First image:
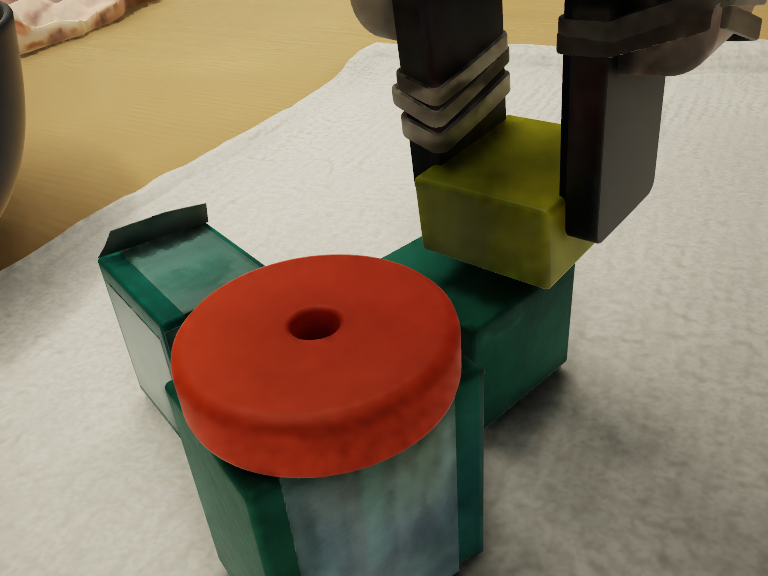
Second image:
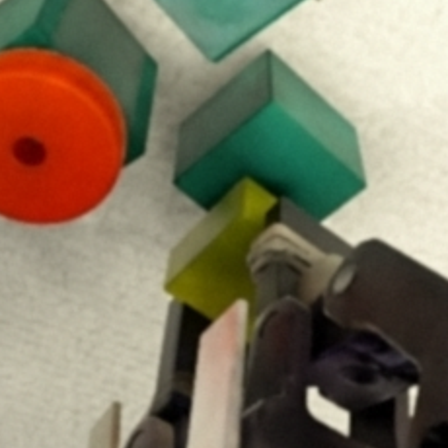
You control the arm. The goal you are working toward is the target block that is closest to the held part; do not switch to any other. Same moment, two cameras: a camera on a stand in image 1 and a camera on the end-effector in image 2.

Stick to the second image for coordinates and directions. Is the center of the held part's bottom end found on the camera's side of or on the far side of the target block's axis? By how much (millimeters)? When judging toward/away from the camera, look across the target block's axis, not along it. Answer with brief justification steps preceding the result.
The second image: leading end at [258, 251], target block at [270, 186]
The first image: leading end at [526, 229], target block at [464, 265]
Let g be the gap along the axis, d the offset away from the second image's camera, and s the offset to the right in the second image
s ≈ -3.3 mm
In the second image it looks 14.2 mm out along the axis: 0.57 g + 0.82 d + 0.01 s = 14.2
In the first image it looks 6.4 mm out along the axis: 0.85 g + 0.06 d + 0.52 s = 6.4
Solving: g = 8.8 mm, d = 11.3 mm
Answer: 11.3 mm to the far side
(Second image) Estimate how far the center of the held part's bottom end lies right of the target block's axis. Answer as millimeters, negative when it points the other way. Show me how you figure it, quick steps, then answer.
Leading end at [258, 251], target block at [270, 186]
Gap along the axis ≈ 8.7 mm
Pushed straight on, it lands at [257, 227]
Its miss has a component of 14.9 px left
Scale that way ≈ 4.48 px/mm
Offset = 14.9 / 4.48 = 3.3 mm
Answer: -3.3
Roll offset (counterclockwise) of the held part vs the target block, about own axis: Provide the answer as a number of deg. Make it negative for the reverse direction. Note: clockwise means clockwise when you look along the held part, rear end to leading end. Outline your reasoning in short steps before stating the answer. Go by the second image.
Across its leading end, its midline runs from [205, 213] to [308, 287]
Matched to the target block, that would run from [209, 209] to [304, 291]
So it's rolled about 5° counterclockwise
Answer: 5
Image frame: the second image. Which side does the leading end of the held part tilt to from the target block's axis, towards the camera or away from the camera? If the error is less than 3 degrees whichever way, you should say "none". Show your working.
Leading end at [258, 251]
10 mm back along its center line: [257, 278]
If it were straight, that would be at [259, 281]
The difference has a component of 2.6 px towards the camera
At about 3.59 px/mm, that's 2.6 / 3.59 = 0.7 mm
Its rear end leans asin(0.7 / 10) = 4° that way, so its leading end points away from the camera
Answer: Away
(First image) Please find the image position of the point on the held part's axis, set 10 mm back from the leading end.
[525, 182]
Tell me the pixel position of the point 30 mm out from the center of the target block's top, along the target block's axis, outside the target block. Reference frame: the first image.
[462, 117]
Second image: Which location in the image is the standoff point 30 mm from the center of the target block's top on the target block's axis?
[275, 274]
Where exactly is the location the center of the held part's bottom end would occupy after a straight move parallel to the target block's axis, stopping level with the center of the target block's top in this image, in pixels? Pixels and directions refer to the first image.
[524, 269]
